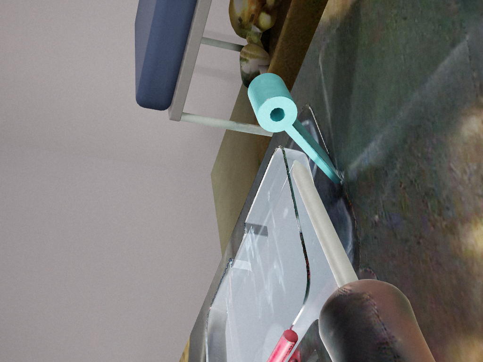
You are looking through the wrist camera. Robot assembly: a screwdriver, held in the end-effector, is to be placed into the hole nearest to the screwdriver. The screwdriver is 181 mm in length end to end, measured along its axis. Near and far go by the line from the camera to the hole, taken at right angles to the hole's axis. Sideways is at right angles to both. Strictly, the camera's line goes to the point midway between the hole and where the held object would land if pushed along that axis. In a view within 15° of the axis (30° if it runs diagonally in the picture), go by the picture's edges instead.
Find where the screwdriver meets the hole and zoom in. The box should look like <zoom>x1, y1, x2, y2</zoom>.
<zoom>200, 80, 350, 230</zoom>
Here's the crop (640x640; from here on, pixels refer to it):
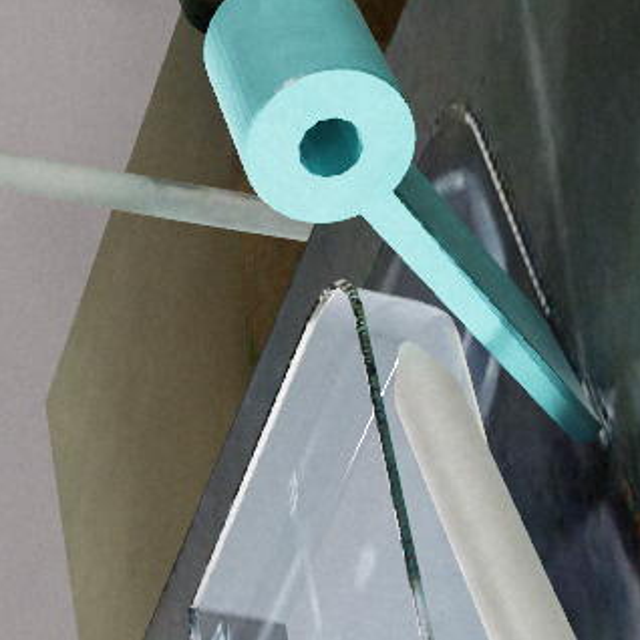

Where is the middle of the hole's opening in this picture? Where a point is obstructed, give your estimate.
(330, 147)

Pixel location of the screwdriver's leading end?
(407, 348)

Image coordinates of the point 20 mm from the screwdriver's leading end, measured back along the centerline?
(458, 470)

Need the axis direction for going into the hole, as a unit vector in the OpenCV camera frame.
[-0.16, -0.57, 0.81]

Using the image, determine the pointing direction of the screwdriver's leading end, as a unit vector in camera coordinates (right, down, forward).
[-0.12, -0.51, 0.85]

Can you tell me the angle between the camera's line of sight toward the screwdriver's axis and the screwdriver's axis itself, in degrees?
31

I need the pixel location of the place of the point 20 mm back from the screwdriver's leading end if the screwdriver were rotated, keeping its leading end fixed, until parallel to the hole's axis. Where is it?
(468, 486)

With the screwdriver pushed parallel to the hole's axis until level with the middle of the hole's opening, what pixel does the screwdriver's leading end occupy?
(308, 125)

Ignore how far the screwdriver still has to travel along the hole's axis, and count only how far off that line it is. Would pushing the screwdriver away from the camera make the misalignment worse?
No

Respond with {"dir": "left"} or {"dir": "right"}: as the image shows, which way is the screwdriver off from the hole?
{"dir": "left"}

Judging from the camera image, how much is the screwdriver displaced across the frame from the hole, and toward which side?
1.1 mm toward the left

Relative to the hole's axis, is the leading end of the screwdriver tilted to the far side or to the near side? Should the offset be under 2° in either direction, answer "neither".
far side

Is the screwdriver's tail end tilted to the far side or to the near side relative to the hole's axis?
near side

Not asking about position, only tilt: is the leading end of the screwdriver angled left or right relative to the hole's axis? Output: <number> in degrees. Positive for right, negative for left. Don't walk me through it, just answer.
1

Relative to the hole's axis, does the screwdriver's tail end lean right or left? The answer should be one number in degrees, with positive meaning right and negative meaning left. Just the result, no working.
-1
